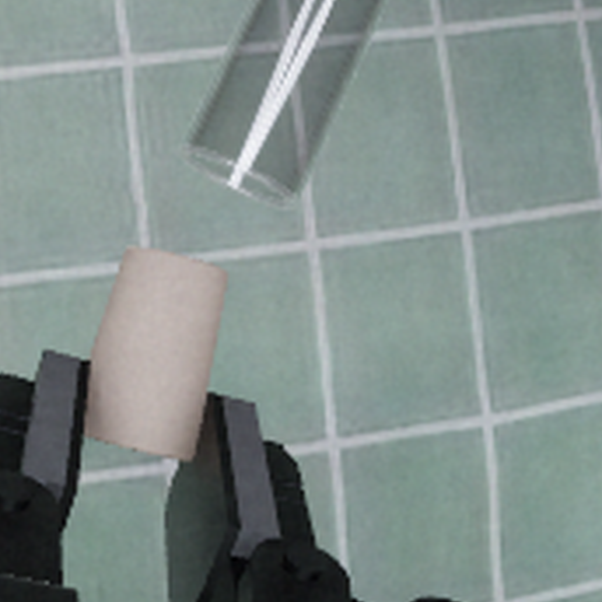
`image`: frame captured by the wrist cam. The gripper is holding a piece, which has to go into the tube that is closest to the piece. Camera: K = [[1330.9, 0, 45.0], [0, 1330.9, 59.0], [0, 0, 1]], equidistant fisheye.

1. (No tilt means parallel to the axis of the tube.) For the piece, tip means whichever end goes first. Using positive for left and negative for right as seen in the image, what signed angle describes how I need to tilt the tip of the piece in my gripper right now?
-11°
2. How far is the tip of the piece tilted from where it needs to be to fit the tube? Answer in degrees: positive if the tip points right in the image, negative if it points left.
-11°
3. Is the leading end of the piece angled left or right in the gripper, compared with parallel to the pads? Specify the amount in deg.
0°
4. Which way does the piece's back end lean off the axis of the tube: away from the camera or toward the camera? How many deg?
toward, 1°
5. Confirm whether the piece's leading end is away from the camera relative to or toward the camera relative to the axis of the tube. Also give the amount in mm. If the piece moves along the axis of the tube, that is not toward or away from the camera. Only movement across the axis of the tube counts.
Unclear from this view: somewhere between 11.0 mm toward and 3.0 mm away. I'd look again from closer, or from another side.
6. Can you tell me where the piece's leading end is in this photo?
(177, 259)
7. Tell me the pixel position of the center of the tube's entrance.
(235, 181)
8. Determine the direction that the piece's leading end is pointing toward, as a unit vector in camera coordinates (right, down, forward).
[0.26, -0.94, 0.22]
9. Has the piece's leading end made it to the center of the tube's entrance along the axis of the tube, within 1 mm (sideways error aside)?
no
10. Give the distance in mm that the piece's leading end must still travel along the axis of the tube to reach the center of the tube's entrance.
14.2 mm
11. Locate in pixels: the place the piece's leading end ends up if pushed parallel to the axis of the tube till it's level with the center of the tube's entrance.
(219, 171)
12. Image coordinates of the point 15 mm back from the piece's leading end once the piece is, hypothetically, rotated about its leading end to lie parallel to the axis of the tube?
(132, 352)
